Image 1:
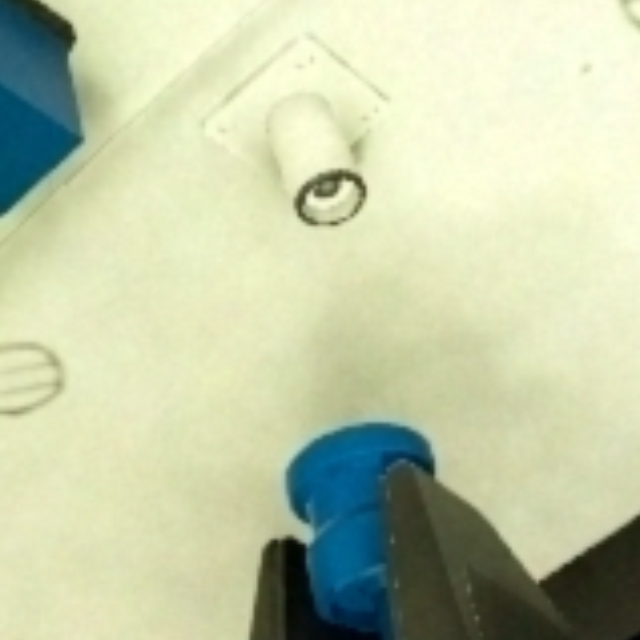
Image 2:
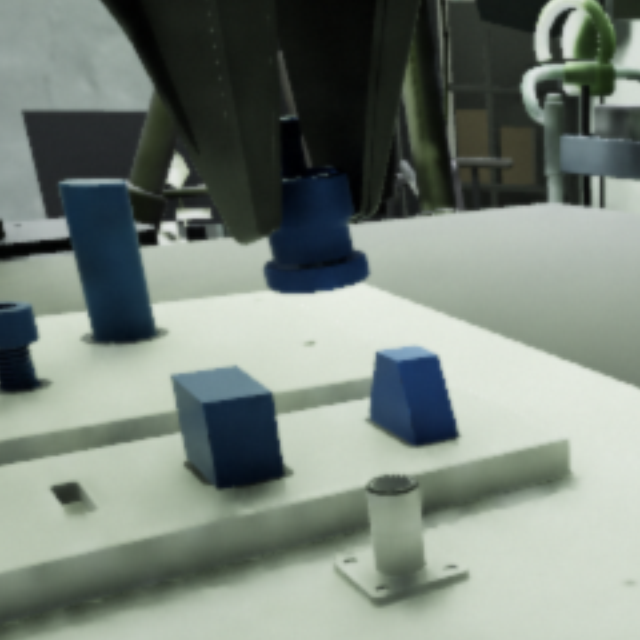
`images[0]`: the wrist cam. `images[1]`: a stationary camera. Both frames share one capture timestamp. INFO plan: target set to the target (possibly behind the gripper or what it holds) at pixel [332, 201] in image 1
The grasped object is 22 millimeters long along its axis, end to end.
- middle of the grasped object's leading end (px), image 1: [356, 463]
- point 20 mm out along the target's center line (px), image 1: [385, 331]
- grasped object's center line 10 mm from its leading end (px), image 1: [379, 552]
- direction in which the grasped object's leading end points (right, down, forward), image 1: [-0.21, -0.73, 0.65]
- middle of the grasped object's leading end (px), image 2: [319, 282]
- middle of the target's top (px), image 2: [392, 482]
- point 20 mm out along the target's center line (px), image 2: [379, 362]
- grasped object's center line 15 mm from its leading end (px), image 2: [295, 173]
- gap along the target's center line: 32.6 mm
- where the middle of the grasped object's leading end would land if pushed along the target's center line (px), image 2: [345, 489]
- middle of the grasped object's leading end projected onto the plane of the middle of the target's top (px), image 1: [275, 233]
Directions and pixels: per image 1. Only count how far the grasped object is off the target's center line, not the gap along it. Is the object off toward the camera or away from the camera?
away from the camera
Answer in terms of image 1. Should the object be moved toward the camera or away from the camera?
toward the camera
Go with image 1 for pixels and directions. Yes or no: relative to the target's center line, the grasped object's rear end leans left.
yes
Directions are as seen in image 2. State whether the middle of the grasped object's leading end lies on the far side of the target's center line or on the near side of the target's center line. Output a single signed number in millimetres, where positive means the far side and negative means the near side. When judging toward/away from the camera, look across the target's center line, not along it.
-1.2
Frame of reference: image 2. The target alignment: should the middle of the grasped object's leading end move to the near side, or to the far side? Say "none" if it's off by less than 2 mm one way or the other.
none
